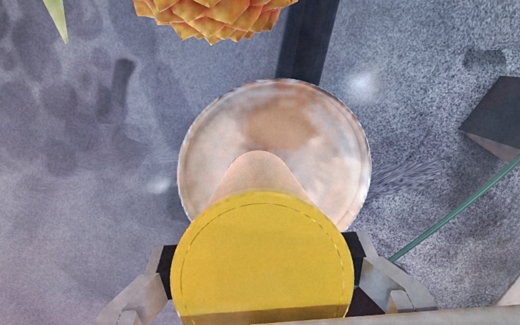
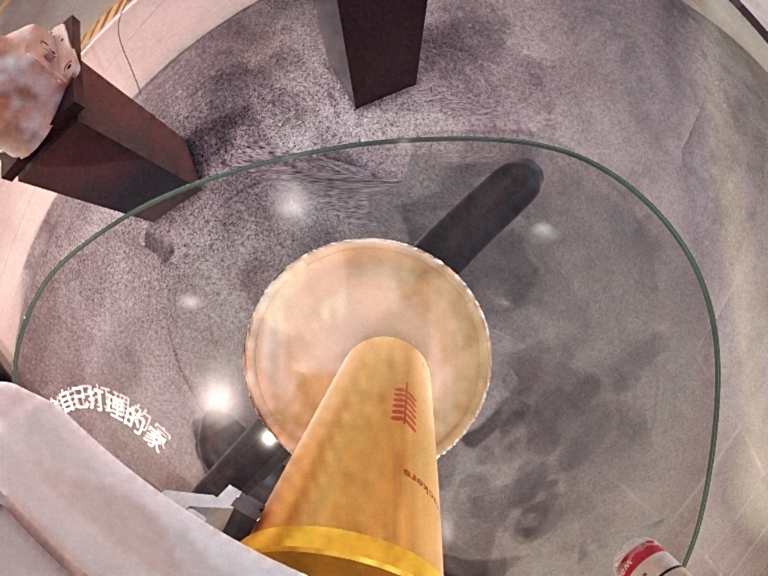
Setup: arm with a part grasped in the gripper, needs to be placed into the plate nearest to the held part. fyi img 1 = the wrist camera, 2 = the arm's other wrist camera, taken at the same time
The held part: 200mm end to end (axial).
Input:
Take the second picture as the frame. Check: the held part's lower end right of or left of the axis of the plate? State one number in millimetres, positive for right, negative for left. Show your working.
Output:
Leading end at (385, 377), plate at (365, 367)
Gap along the axis ≈ 6.3 mm
Pushed straight in, it lands at (385, 375)
Its miss has a component of 19.9 px right
Scale that way ≈ 1.29 px/mm
Offset = 19.9 / 1.29 = 15.4 mm
=> 15.4
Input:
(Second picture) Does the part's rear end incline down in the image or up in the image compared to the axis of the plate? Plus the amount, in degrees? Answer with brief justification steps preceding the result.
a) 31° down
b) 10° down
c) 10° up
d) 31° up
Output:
Leading end at (385, 377)
50 mm back along its center line: (379, 407)
If it were straight, that would be at (385, 395)
The difference has a component of 12.4 px down in the image
At about 1.49 px/mm, that's 12.4 / 1.49 = 8.3 mm
Its rear end leans asin(8.3 / 50) = 10° that way, so its leading end points up in the image
=> b
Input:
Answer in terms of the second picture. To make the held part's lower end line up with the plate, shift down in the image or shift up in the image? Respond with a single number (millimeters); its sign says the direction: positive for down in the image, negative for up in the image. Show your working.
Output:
Leading end at (385, 377), plate at (365, 367)
Gap along the axis ≈ 6.3 mm
Pushed straight in, it lands at (385, 375)
Its miss has a component of 8.7 px down in the image
Scale that way ≈ 1.25 px/mm
Offset = 8.7 / 1.25 = 7.0 mm
=> -7.0
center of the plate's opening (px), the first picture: (274, 179)
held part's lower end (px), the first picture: (258, 183)
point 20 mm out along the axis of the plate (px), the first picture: (276, 186)
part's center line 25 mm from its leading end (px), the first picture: (258, 188)
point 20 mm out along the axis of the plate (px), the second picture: (364, 372)
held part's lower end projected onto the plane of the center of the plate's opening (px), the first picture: (257, 181)
